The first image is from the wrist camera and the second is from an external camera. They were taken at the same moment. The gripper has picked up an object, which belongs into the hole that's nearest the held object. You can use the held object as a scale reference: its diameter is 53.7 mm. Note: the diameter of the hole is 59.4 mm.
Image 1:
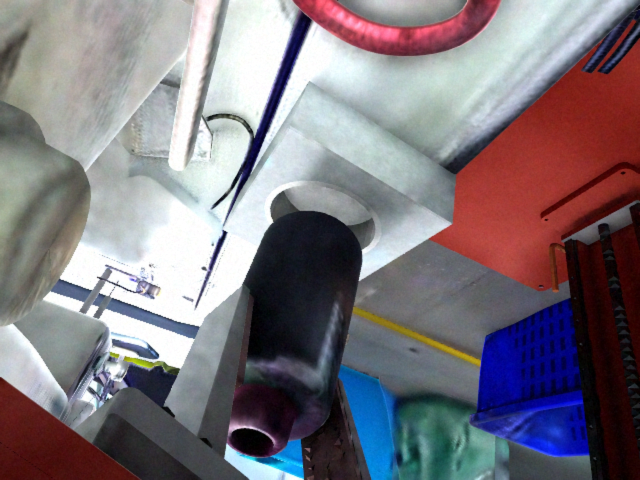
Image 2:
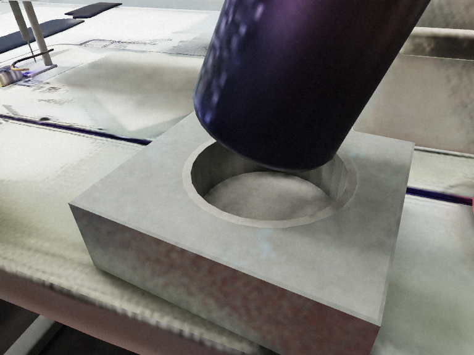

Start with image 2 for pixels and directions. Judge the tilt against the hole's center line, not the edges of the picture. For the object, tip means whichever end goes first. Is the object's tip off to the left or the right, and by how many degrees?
The left, 22°
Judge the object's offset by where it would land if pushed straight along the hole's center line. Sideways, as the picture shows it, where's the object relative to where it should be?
Too far left
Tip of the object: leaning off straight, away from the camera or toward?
Away
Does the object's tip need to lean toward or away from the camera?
It needs to lean toward the camera.
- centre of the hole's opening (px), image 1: [321, 223]
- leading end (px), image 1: [312, 251]
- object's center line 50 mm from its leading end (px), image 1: [292, 316]
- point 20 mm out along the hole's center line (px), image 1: [312, 252]
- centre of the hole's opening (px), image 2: [267, 167]
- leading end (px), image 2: [262, 125]
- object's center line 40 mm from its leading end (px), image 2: [316, 11]
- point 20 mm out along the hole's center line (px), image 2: [269, 120]
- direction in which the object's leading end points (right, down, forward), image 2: [-0.35, 0.72, 0.60]
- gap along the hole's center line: 17.9 mm
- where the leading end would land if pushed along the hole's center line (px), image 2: [261, 166]
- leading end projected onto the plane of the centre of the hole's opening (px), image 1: [320, 225]
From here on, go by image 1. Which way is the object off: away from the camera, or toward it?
away
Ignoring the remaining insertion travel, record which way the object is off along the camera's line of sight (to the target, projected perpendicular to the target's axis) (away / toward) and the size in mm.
Away, 2.5 mm
